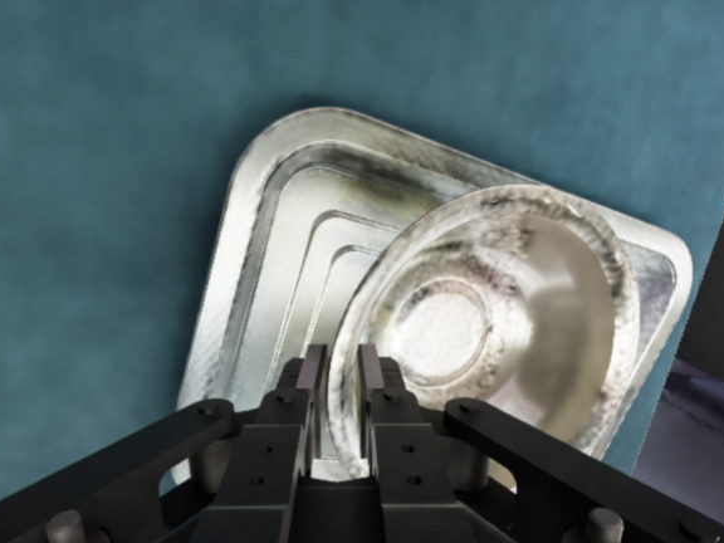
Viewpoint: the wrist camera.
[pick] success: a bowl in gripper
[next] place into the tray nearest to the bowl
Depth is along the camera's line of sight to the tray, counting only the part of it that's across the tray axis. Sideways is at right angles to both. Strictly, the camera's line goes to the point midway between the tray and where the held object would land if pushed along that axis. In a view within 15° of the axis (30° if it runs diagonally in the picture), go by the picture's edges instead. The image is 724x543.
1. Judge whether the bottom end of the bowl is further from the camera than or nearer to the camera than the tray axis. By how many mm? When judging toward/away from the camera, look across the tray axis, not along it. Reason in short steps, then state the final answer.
Leading end at (440, 334), tray at (463, 369)
Gap along the axis ≈ 4.9 mm
Pushed straight in, it lands at (435, 329)
Its miss has a component of 47.4 px nearer to the camera
Scale that way ≈ 1.67 px/mm
Offset = 47.4 / 1.67 = 28.4 mm
Answer: Nearer, 28.4 mm

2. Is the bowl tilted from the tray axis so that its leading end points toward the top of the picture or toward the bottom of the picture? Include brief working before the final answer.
Leading end at (440, 334)
30 mm back along its center line: (480, 358)
If it were straight, that would be at (476, 367)
The difference has a component of 8.4 px toward the top of the picture
At about 2.61 px/mm, that's 8.4 / 2.61 = 3.2 mm
Its rear end leans asin(3.2 / 30) = 6° that way, so its leading end points toward the bottom of the picture
Answer: Down

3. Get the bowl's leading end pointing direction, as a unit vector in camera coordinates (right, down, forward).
[-0.33, -0.25, 0.91]

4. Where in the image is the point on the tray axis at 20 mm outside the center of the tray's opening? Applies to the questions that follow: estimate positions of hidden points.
(486, 391)

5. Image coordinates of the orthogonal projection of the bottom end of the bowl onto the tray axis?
(468, 374)
